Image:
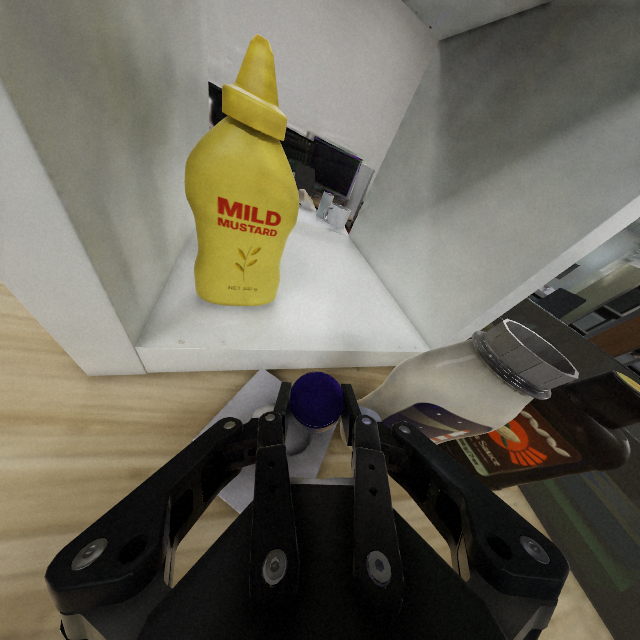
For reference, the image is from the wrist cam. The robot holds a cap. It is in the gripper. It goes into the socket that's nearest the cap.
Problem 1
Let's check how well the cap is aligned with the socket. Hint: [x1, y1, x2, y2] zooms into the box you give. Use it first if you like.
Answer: [240, 340, 380, 480]
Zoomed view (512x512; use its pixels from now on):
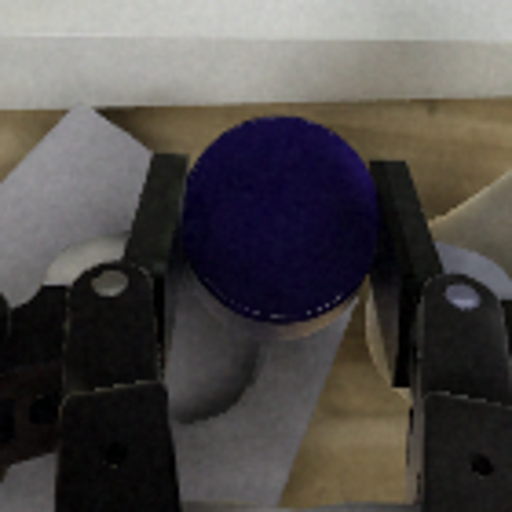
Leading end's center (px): [277, 230]
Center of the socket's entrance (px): [189, 317]
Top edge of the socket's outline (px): [198, 230]
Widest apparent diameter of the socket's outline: 193 px
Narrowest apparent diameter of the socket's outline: 170 px
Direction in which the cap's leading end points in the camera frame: [-0.07, 0.65, 0.76]
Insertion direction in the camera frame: [-0.35, 0.68, 0.65]
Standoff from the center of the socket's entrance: 39 mm
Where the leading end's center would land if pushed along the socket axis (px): [224, 292]

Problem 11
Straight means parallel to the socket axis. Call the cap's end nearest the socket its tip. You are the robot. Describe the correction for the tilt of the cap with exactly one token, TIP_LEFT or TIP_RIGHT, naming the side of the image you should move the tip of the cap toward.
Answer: TIP_LEFT

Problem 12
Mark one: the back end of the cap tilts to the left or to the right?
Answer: left

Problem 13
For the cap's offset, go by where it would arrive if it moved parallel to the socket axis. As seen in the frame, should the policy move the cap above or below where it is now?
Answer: Below

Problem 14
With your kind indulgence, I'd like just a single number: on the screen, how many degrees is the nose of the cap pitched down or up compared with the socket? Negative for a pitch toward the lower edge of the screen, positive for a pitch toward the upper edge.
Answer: +5.8°

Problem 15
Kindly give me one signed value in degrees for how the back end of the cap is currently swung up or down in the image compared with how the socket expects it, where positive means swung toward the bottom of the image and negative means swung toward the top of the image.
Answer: +5.8°
